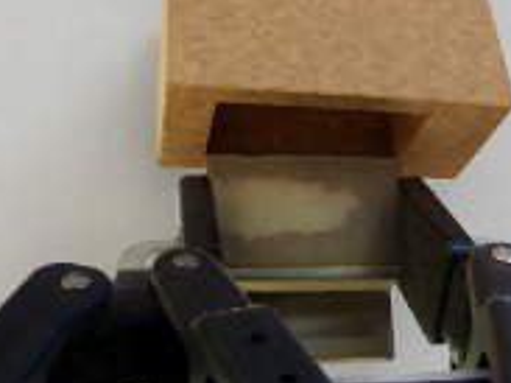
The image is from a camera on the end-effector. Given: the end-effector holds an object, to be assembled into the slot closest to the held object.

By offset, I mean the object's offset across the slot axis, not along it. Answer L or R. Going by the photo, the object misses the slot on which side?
L
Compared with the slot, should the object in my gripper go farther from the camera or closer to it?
It should go closer to the camera.
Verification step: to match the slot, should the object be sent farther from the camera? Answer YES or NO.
NO
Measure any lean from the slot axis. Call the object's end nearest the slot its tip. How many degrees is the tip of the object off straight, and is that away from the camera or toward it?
5°, toward the camera
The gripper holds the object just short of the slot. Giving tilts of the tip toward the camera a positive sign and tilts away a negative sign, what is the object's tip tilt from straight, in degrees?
+5°
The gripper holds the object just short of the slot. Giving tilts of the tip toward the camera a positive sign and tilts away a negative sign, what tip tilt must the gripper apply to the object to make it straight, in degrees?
-5°
